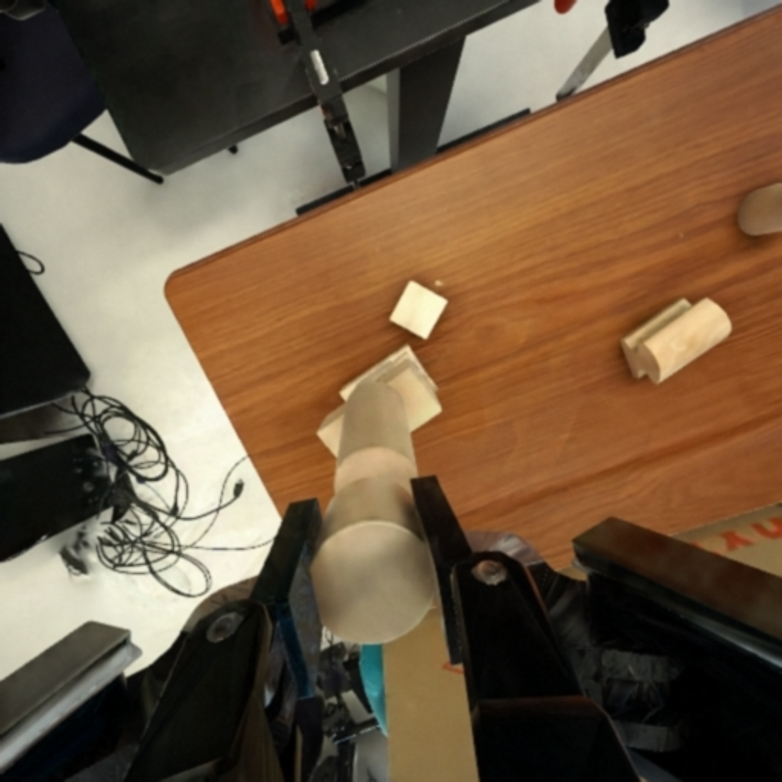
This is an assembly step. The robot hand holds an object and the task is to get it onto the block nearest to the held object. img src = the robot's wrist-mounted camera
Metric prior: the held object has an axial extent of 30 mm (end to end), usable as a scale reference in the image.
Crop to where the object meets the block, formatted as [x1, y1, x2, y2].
[240, 360, 530, 650]
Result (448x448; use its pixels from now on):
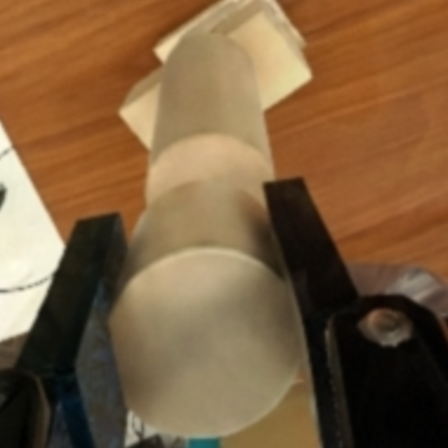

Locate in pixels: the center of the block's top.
(210, 195)

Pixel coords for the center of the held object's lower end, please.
(204, 250)

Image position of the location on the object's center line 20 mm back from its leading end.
(204, 306)

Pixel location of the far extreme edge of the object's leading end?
(197, 321)

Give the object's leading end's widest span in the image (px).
148

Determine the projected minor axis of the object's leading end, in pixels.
140

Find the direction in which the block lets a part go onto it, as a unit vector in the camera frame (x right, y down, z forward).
[0.01, -0.25, 0.97]

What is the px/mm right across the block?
4.3

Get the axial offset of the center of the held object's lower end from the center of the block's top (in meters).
0.022

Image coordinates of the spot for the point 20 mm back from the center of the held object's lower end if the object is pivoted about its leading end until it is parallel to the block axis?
(196, 326)

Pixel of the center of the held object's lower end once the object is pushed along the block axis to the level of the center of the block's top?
(210, 193)

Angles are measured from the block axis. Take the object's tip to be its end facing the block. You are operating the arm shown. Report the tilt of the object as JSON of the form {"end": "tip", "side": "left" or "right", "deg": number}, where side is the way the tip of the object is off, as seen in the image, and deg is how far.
{"end": "tip", "side": "left", "deg": 3}

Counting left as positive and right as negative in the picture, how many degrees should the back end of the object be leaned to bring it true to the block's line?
3°

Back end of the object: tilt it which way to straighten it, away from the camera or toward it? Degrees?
Away from the camera, 10°

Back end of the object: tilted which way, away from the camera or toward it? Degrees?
Toward the camera, 10°

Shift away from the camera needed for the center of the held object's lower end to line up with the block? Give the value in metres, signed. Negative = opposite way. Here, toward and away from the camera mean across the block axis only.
0.001

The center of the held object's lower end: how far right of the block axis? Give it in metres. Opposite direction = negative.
0.000
